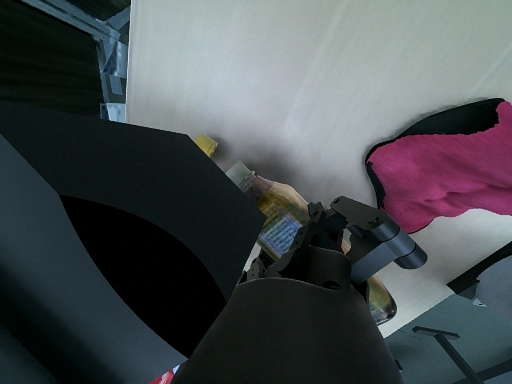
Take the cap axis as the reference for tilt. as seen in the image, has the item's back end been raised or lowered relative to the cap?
it's been lowered.
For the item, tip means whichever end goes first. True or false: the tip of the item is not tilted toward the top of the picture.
False
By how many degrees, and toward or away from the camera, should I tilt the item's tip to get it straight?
16 degrees, toward the camera.
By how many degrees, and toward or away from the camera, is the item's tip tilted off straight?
16 degrees, away from the camera.
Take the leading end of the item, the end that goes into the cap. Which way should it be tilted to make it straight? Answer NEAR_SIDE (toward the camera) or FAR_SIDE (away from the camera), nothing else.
NEAR_SIDE
